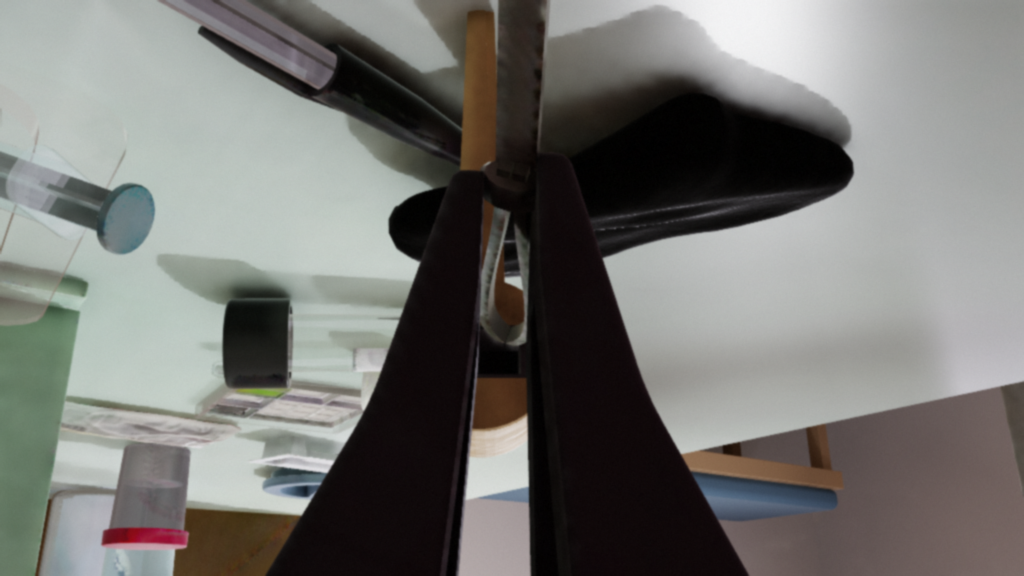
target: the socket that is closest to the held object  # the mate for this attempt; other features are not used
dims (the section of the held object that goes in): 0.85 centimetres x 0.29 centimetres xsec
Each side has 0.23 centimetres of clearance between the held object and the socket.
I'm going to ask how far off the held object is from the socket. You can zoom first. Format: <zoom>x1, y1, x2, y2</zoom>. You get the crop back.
<zoom>380, 210, 600, 430</zoom>
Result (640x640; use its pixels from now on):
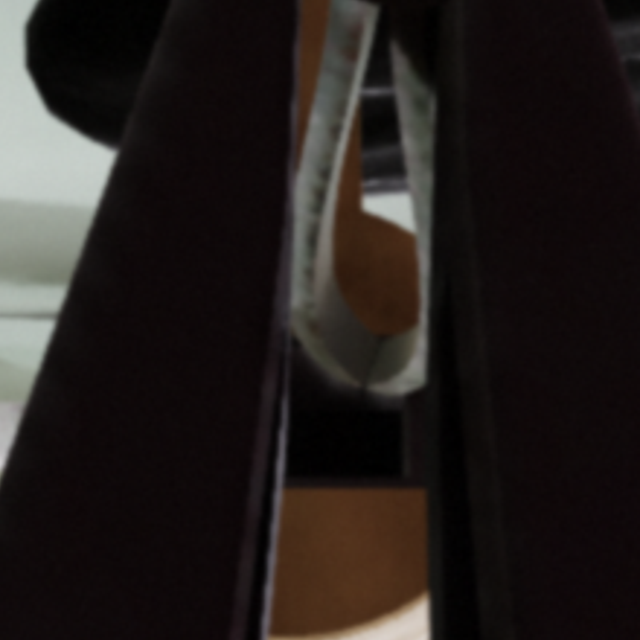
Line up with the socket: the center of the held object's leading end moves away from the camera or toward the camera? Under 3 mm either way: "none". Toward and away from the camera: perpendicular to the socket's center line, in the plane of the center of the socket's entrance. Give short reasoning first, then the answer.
Leading end at [372, 364], socket at [290, 411]
Gap along the axis ≈ 7.5 mm
Pushed straight in, it lands at [370, 406]
Its miss has a component of 4.8 px away from the camera
Scale that way ≈ 17.37 px/mm
Offset = 4.8 / 17.37 = 0.3 mm
Answer: none
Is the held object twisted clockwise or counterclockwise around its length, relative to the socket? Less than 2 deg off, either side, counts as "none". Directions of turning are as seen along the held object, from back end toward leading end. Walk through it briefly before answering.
Across its leading end, its midline runs from [325, 349] to [419, 378]
Matched to the socket, that would run from [322, 364] to [422, 364]
So it's rolled about 19° clockwise
Answer: Clockwise
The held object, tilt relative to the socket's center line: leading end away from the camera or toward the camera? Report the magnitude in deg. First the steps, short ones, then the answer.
If it were straight, the held object would be seen about 18° from end-on
It's seen about 25° from end-on
Its back end leans 25 - 18 = 7° away from the camera, so its leading end points toward the camera
Answer: Toward, 7 deg
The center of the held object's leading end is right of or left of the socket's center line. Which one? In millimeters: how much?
Right, 4.4 mm
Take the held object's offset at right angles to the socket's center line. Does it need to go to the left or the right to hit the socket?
left
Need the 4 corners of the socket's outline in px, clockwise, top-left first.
[172, 347], [407, 346], [409, 476], [169, 477]
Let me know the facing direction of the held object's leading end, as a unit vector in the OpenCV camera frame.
[-0.02, 0.48, 0.88]
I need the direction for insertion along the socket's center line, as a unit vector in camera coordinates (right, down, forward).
[-0.02, 0.36, 0.93]
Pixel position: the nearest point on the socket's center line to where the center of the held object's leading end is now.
[287, 369]
